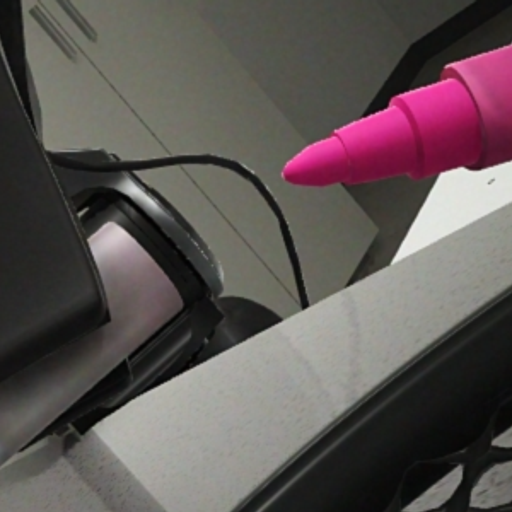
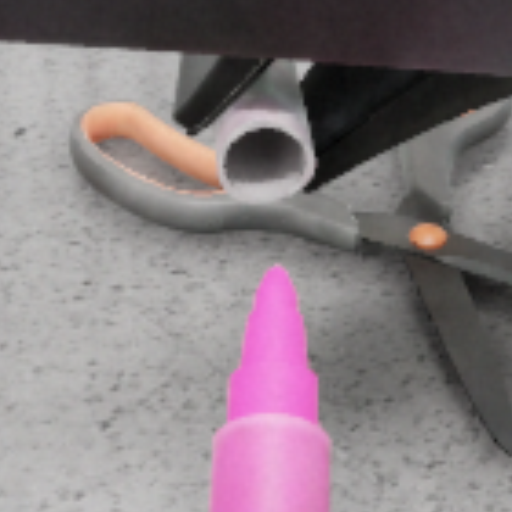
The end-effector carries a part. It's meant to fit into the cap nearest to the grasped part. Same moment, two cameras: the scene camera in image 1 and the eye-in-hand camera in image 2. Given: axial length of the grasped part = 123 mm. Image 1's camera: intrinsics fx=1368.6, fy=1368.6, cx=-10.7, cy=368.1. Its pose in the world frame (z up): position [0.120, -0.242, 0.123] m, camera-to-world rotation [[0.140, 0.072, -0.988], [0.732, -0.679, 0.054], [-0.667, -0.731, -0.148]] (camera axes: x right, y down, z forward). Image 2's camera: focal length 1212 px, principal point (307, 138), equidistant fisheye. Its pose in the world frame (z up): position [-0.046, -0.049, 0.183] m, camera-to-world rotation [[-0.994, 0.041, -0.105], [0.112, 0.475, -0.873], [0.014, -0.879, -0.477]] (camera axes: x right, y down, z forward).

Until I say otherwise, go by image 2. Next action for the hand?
Tilt the part's rear end 9° right and 22° towards the camera, pivoting on its leading end. Move the part 2.9 mm towards the camera. Then slide it straight in.
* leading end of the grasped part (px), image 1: (283, 176)
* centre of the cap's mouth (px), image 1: (144, 266)
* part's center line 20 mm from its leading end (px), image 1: (425, 132)
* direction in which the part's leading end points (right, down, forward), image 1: [-0.96, 0.29, -0.01]
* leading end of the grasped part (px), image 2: (276, 267)
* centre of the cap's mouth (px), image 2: (264, 163)
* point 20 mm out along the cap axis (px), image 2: (276, 240)
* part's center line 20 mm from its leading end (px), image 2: (273, 401)
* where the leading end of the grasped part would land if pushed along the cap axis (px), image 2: (263, 179)
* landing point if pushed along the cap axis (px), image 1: (158, 283)

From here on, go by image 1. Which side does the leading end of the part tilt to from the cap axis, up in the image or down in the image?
up

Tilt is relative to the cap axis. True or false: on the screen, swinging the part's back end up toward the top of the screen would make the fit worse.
False
